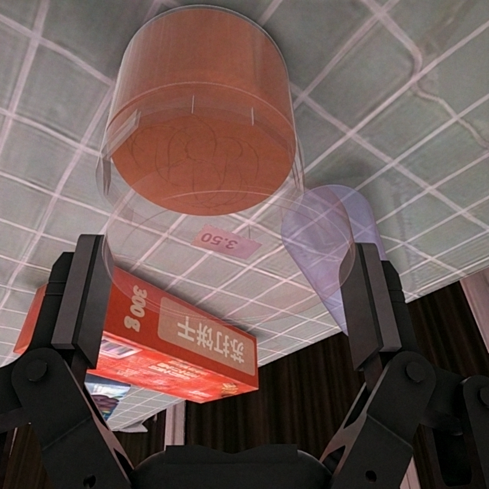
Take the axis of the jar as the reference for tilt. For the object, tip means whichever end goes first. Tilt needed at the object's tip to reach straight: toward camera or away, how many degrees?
Toward, 1.6°
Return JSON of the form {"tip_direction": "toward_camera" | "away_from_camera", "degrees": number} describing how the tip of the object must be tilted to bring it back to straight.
{"tip_direction": "toward_camera", "degrees": 1.6}
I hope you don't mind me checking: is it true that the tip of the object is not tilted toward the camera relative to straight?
Yes
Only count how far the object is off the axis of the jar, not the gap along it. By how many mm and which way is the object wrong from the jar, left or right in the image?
10.2 mm right
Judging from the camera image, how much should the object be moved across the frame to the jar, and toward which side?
10.2 mm toward the left
